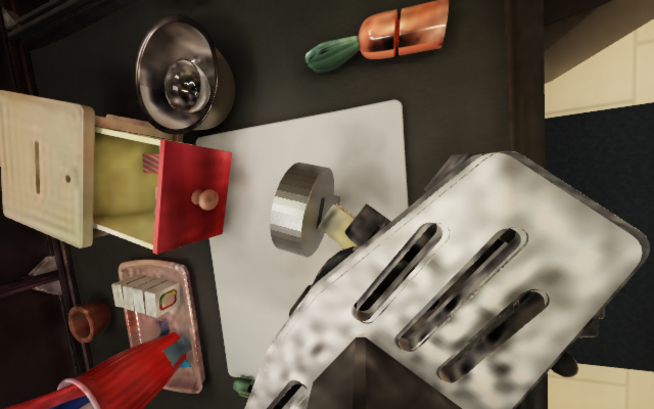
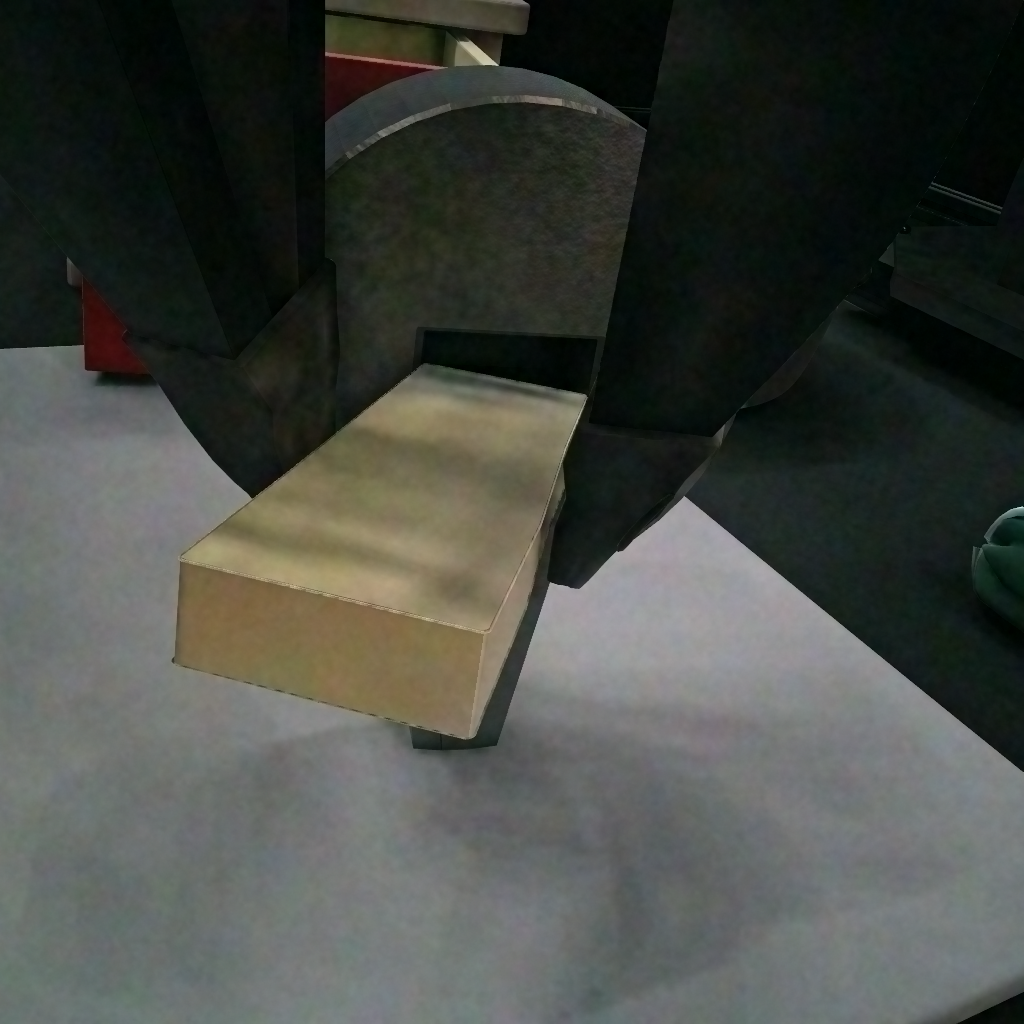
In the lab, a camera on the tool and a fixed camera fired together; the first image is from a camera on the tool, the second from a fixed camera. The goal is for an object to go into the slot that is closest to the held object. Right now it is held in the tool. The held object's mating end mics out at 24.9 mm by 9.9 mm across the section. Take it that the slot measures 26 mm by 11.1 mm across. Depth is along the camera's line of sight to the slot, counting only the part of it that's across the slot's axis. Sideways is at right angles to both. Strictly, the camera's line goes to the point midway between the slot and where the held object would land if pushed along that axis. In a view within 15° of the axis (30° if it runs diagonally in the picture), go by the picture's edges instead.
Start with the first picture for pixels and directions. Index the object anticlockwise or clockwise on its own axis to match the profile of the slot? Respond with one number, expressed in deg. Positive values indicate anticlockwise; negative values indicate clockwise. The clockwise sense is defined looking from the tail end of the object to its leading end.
2
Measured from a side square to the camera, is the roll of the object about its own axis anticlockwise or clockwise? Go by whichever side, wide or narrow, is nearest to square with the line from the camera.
anticlockwise
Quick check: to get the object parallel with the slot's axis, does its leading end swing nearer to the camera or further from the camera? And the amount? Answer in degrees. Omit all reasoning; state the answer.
nearer, 2 deg
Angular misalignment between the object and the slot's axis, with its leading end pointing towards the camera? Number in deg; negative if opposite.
-2
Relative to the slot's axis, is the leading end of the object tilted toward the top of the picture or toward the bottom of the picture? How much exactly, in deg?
up, 24 deg
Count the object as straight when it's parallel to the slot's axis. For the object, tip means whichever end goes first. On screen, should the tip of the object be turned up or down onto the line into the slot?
down
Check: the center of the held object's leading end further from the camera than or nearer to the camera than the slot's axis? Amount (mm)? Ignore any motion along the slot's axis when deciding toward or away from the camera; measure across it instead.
further, 4.5 mm
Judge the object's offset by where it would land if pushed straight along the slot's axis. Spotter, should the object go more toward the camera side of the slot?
Yes
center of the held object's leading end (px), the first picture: (327, 215)
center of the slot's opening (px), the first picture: (320, 212)
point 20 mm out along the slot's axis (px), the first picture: (343, 218)
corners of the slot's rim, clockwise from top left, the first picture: (321, 198), (325, 197), (320, 225), (316, 228)
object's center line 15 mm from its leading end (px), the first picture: (340, 225)
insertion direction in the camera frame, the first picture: [-0.94, -0.22, 0.25]
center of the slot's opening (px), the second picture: (507, 370)
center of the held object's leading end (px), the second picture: (499, 410)
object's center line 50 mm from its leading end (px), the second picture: (410, 528)
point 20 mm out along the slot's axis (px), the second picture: (537, 428)
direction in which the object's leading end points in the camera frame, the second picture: [0.18, -0.33, 0.93]
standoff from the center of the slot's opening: 5.1 mm
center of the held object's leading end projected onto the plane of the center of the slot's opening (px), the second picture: (493, 396)
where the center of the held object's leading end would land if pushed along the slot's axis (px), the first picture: (321, 213)
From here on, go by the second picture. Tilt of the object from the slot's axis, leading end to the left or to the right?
right
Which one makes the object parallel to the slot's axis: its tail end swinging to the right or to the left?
right
